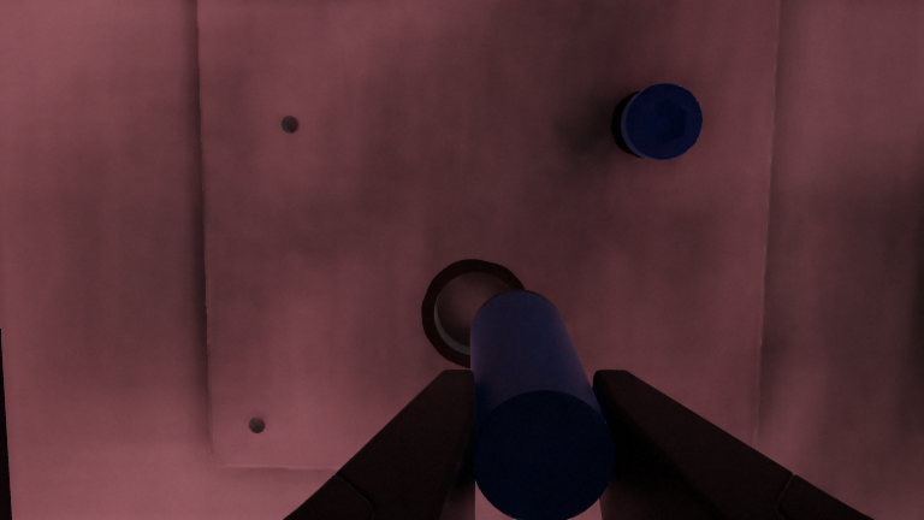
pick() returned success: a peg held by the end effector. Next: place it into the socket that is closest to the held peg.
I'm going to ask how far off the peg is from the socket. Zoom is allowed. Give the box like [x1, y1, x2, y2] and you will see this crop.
[330, 220, 610, 500]
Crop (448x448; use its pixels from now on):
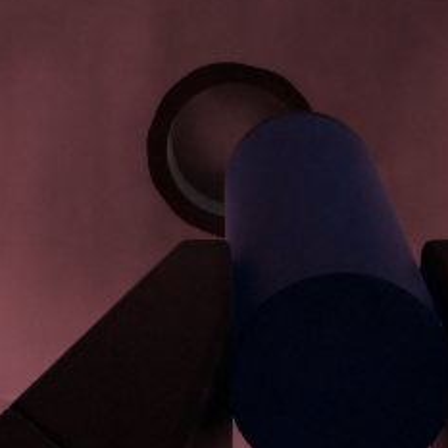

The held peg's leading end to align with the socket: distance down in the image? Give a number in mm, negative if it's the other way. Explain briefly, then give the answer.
Leading end at (300, 183), socket at (235, 151)
Gap along the axis ≈ 24.1 mm
Pushed straight in, it lands at (297, 142)
Its miss has a component of 9.7 px up in the image
Scale that way ≈ 7.97 px/mm
Offset = 9.7 / 7.97 = 1.2 mm
Answer: 1.2

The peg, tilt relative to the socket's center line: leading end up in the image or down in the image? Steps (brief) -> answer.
Leading end at (300, 183)
30 mm back along its center line: (320, 284)
If it were straight, that would be at (305, 259)
The difference has a component of 24.9 px down in the image
At about 11.69 px/mm, that's 24.9 / 11.69 = 2.1 mm
Its rear end leans asin(2.1 / 30) = 4° that way, so its leading end points up in the image
Answer: Up
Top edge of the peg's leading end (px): (301, 109)
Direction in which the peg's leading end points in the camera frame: [0.01, -0.19, 0.98]
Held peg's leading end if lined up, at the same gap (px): (227, 194)
